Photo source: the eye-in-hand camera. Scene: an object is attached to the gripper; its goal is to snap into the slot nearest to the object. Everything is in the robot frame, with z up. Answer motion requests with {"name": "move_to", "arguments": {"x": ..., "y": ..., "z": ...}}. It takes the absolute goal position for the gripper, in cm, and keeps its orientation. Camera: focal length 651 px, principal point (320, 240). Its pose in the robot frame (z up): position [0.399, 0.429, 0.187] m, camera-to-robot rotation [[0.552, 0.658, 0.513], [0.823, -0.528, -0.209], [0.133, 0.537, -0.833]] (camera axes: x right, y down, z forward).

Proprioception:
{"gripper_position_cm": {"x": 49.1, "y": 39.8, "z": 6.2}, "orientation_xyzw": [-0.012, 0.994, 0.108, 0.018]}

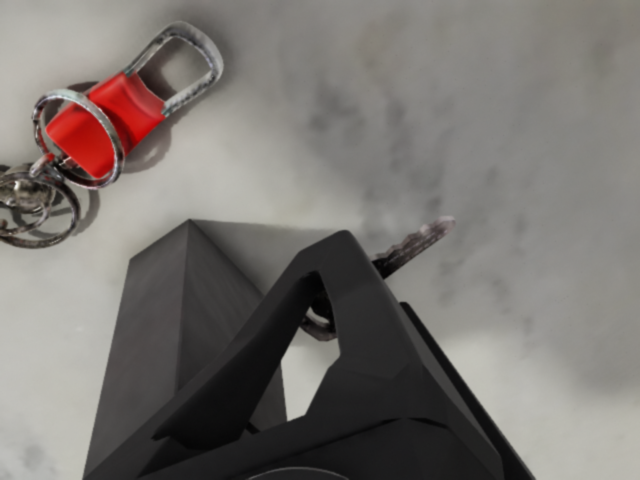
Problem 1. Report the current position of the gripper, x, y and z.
{"x": 49.1, "y": 39.8, "z": 6.2}

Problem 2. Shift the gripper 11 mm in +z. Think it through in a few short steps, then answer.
Now at {"x": 49.1, "y": 39.8, "z": 6.2}
Move by {"x": 0.0, "y": 0.0, "z": 1.1}
x: 49.1 + 0.0 = 49.1
y: 39.8 + 0.0 = 39.8
z: 6.2 + 1.1 = 7.3
=> {"name": "move_to", "arguments": {"x": 49.1, "y": 39.8, "z": 7.3}}

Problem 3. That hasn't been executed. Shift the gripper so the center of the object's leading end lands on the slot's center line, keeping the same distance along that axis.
{"name": "move_to", "arguments": {"x": 50.1, "y": 39.8, "z": 6.9}}
